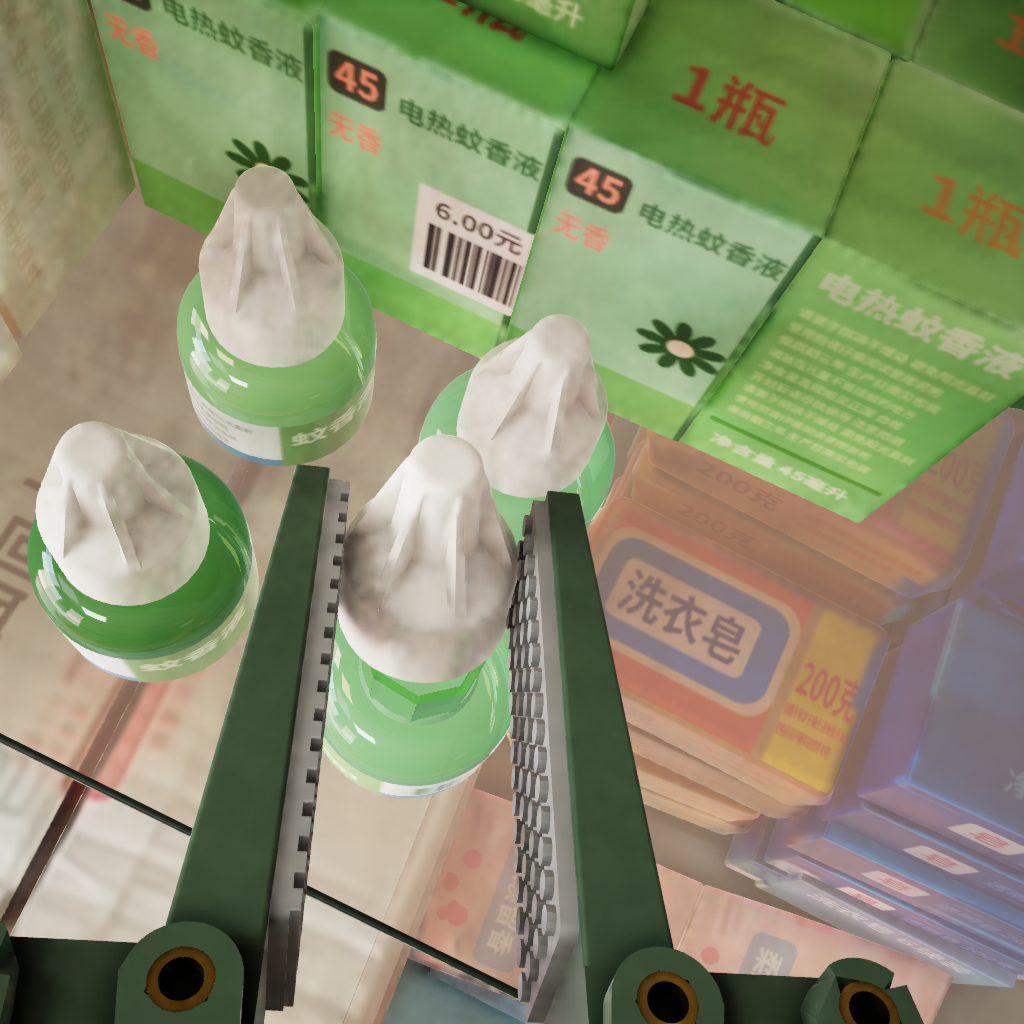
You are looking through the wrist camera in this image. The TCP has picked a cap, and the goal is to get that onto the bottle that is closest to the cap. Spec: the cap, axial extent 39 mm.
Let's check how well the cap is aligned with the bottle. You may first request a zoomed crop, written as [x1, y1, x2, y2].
[220, 430, 560, 770]
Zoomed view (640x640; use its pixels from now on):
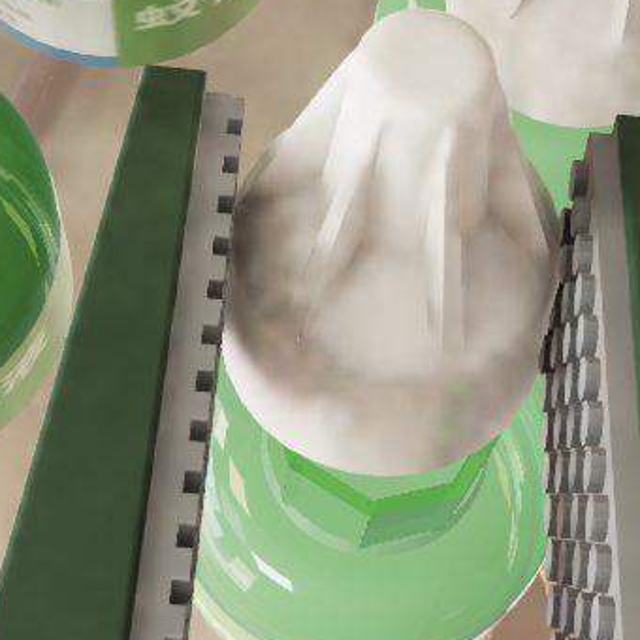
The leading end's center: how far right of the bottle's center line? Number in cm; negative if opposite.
-0.2
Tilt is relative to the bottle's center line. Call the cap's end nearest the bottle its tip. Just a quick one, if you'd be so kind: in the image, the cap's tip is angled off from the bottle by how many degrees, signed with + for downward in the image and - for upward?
+14°
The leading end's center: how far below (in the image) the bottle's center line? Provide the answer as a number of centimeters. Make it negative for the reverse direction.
-0.3
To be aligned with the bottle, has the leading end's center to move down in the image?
yes
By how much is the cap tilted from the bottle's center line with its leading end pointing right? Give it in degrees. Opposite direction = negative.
0
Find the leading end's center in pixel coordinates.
(382, 330)
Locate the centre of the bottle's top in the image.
(390, 395)
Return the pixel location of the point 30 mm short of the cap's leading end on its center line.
(415, 132)
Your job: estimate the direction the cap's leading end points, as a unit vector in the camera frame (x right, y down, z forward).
[-0.14, 0.55, 0.82]
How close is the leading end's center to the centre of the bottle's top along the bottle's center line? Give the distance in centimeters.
Hard to tell when looking along the axis: about 0 to 1.4 cm. A look from the side would settle it.
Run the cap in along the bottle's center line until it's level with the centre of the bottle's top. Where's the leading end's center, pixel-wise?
(374, 361)
